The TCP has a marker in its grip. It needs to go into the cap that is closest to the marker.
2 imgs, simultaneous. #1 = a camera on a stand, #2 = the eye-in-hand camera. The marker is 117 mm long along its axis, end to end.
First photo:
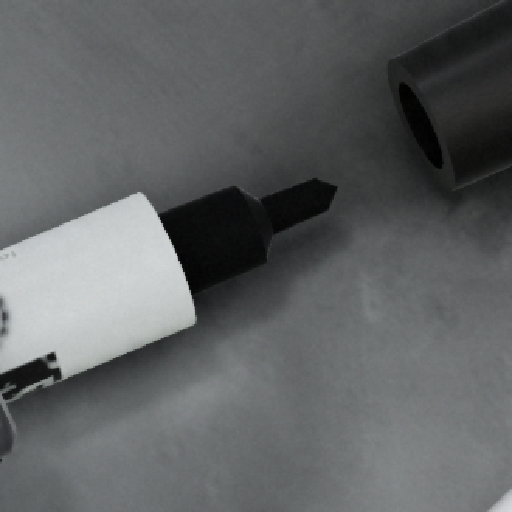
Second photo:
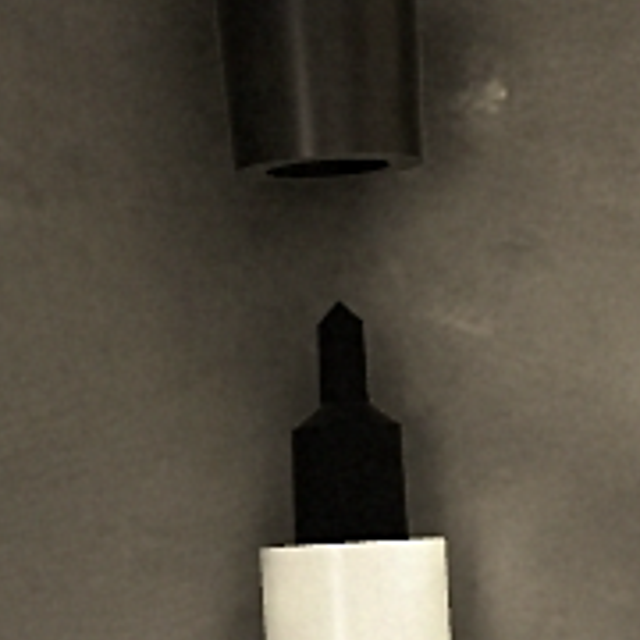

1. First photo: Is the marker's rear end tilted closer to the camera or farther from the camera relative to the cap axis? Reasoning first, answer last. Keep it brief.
If it were straight, the marker would be seen about 80° from end-on
It's seen about 77° from end-on
Its rear end leans 80 - 77 = 3° closer to the camera, so its leading end points farther from the camera
=> closer
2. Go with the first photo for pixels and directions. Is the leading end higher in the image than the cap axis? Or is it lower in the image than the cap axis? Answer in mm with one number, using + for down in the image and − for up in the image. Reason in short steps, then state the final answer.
Leading end at [337, 187], cap at [420, 125]
Gap along the axis ≈ 10.8 mm
Pushed straight in, it lands at [423, 146]
Its miss has a component of 19.6 px down in the image
Scale that way ≈ 8.99 px/mm
Offset = 19.6 / 8.99 = 2.2 mm
=> +2.2
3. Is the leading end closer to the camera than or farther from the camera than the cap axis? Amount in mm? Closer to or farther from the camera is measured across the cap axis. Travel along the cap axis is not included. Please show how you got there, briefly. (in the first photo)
The first photo: leading end at [337, 187], cap at [420, 125]
The second photo: leading end at [339, 299], cap at [329, 168]
Let g be the gap along the axis, d the offset away from the first photo's camera, and s the offset downward in the first photo
s ≈ 2.2 mm
In the first photo it looks 11.2 mm out along the axis: 0.98 g + 0.22 d = 11.2
In the second photo it looks 0.0 mm across the axis (right is positive): -0.55 d + 0.83 s = 0.0
Solving: g = 10.7 mm, d = 3.3 mm
=> 3.3 mm farther
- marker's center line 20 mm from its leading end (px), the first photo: [174, 255]
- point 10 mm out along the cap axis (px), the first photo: [340, 163]
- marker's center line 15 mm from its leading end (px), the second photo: [348, 473]
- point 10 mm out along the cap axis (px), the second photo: [337, 287]
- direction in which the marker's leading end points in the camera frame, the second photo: [-0.06, -1.00, 0.05]
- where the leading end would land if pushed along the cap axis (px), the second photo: [329, 174]
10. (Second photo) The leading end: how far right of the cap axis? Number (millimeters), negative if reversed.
0.0
